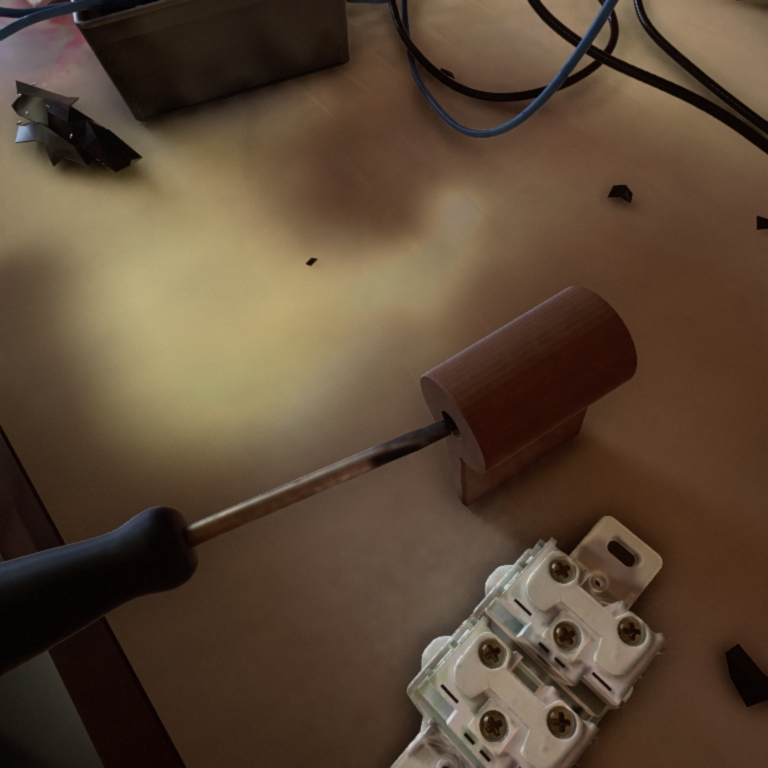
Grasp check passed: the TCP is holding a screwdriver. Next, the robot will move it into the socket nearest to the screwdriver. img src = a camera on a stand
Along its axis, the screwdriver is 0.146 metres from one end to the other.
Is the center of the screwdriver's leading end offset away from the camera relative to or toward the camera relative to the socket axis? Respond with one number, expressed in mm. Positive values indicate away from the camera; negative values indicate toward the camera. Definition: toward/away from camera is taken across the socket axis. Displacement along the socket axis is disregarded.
-0.4
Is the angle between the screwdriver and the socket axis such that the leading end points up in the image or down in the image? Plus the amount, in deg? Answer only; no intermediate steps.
down, 8.7°
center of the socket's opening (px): (451, 424)
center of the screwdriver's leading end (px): (447, 426)
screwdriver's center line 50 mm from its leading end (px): (244, 513)
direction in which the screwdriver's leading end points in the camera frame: [0.92, -0.37, 0.14]
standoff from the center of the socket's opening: 1.0 mm
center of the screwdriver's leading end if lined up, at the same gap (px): (447, 427)
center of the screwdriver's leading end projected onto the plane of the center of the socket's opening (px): (451, 424)
